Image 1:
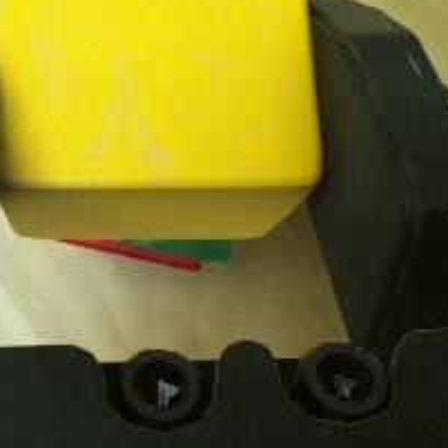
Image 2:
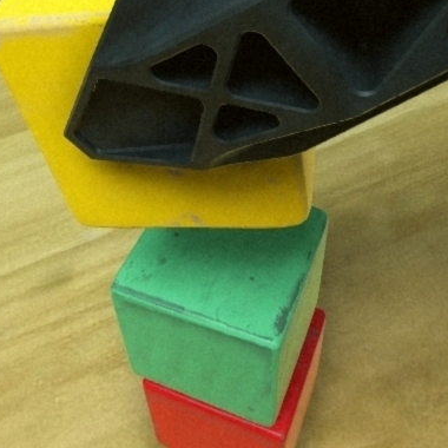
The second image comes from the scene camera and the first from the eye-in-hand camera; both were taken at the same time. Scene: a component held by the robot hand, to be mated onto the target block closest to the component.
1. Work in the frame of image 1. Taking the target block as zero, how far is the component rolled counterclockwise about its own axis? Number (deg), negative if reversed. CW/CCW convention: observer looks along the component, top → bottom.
13
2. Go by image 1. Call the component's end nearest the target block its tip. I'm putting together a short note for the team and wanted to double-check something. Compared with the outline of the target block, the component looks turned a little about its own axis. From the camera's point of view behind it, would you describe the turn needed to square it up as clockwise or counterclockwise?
Clockwise
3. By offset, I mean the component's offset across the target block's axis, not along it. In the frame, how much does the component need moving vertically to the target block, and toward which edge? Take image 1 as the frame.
1.1 mm, toward the bottom edge
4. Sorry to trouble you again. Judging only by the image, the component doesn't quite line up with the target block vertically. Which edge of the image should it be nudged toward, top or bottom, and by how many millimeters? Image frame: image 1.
Bottom, 1.1 mm
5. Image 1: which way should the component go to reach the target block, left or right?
right
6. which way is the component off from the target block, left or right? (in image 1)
left
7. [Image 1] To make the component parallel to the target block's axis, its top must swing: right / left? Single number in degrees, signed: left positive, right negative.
1
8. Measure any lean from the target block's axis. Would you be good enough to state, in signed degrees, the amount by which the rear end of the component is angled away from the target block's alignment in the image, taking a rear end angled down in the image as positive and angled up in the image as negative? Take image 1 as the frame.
-9°
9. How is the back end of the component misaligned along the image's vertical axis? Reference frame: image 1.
Tilted up
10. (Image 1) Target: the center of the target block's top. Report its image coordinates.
[152, 149]
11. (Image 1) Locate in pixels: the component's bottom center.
[133, 121]
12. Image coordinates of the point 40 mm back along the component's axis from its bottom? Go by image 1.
[148, 28]
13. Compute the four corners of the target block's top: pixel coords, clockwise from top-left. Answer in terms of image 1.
[78, 37], [266, 75], [230, 267], [37, 223]
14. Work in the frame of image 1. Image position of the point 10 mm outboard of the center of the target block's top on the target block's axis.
[155, 143]
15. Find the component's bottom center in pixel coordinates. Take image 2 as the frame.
[207, 150]
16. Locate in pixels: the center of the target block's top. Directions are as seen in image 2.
[223, 246]
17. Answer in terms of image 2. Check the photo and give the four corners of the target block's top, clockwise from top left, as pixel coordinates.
[180, 167], [331, 207], [279, 349], [104, 287]
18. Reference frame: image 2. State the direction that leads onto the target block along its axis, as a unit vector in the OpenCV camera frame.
[0.06, 0.71, 0.70]
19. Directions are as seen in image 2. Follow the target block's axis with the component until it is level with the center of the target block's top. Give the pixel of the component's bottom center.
[215, 262]
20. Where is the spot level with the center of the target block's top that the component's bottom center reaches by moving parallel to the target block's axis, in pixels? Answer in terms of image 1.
[128, 144]
